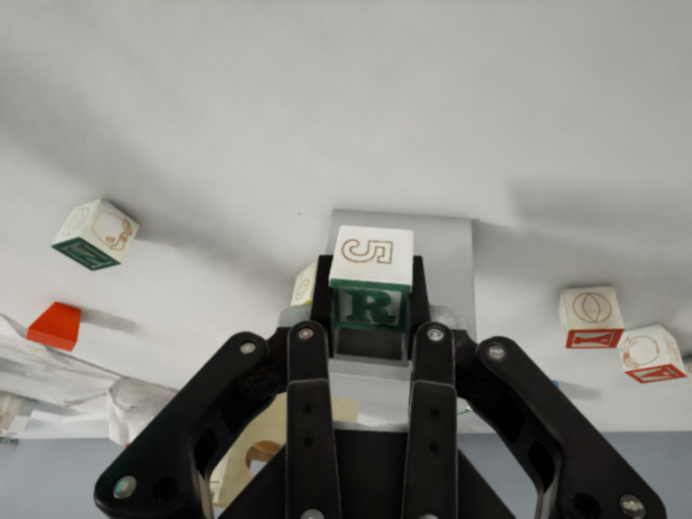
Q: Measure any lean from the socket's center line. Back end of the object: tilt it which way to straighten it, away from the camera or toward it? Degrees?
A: Toward the camera, 12°
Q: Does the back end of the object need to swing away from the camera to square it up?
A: No
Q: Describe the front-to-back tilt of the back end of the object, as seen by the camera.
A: Leaning away from the camera
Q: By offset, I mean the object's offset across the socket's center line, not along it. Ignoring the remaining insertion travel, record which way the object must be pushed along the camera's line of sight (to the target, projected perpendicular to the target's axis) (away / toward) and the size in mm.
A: Toward, 1.9 mm
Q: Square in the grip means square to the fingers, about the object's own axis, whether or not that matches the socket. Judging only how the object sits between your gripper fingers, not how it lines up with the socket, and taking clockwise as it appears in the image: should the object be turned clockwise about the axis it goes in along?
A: No
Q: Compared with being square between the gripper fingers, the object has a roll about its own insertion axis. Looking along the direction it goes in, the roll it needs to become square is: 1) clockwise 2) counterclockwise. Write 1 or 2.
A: 2
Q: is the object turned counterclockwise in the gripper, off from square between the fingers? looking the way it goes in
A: no
